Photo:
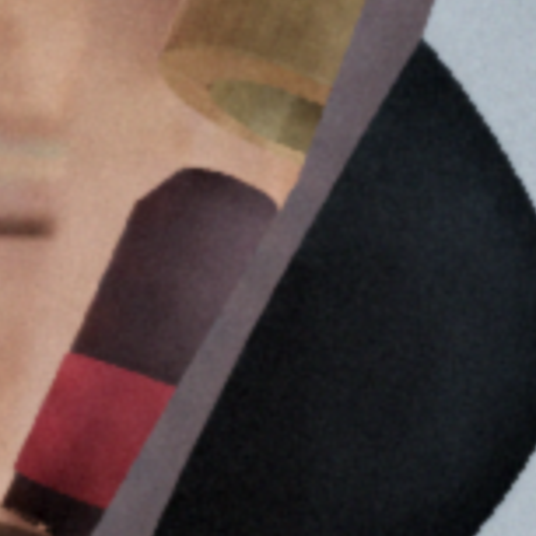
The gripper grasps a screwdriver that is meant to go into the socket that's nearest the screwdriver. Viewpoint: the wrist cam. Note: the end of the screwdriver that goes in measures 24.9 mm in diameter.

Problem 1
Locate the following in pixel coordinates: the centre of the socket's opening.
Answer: (294, 125)
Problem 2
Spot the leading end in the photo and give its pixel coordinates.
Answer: (227, 190)
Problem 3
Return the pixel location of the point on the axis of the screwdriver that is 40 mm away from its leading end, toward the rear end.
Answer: (130, 452)
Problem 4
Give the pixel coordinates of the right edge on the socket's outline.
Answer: (382, 162)
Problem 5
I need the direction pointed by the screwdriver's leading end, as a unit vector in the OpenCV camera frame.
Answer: [0.32, -0.92, 0.23]
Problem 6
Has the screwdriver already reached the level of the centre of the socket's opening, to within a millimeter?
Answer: No
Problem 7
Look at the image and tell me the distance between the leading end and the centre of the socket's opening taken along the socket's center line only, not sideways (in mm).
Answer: 13 mm
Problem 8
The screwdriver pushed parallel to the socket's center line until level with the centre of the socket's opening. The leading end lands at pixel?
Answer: (259, 114)
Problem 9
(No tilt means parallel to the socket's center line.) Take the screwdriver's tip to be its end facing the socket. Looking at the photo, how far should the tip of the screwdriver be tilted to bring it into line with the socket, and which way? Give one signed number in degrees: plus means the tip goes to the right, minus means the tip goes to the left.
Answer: 2°
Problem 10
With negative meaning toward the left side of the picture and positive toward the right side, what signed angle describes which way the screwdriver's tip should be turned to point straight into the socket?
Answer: +2°
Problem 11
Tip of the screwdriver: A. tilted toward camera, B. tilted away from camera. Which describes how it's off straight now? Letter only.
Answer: B
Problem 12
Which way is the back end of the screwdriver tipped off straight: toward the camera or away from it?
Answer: The back end is tipped toward the camera.
